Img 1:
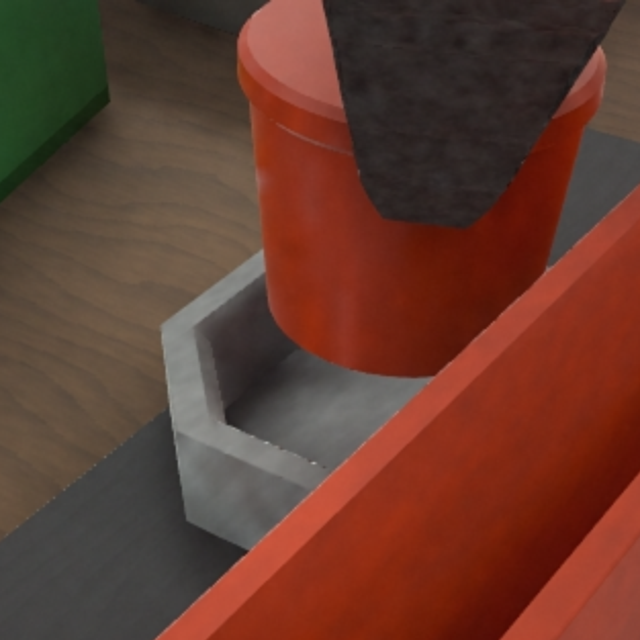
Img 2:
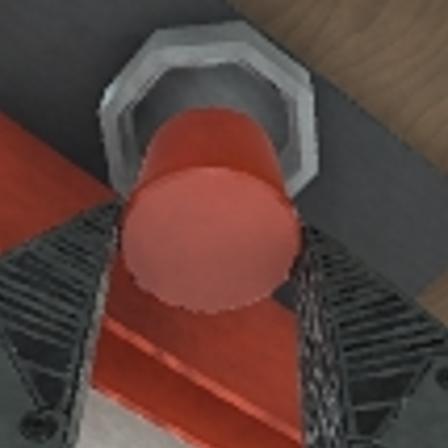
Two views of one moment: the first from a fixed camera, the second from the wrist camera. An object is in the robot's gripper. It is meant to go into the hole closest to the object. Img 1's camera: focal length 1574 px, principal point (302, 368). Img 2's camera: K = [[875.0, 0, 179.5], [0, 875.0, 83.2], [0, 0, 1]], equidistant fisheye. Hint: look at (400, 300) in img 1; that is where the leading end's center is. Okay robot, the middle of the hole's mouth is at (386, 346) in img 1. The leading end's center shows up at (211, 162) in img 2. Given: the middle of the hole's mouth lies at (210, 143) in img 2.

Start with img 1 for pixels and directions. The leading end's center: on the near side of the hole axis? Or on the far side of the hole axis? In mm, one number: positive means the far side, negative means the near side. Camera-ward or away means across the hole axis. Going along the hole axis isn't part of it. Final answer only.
0
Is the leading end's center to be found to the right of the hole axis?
Yes
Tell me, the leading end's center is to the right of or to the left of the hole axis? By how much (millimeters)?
2 mm right
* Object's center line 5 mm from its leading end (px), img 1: (402, 266)
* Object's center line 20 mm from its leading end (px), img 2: (210, 209)
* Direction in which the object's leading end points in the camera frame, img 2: [0.04, -0.47, 0.88]
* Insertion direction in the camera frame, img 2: [0.04, -0.40, 0.92]
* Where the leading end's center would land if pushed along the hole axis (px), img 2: (211, 150)
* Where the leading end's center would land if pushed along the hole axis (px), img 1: (400, 344)
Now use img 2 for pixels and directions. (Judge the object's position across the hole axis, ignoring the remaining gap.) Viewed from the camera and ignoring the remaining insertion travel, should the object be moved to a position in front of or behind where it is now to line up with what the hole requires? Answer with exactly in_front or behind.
in_front
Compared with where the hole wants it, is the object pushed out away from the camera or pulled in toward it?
Pushed out
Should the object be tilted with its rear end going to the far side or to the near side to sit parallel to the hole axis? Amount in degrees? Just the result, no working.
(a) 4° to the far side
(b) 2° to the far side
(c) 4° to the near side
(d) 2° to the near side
c
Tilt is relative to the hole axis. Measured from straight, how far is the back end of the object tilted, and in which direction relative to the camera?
4°, away from the camera
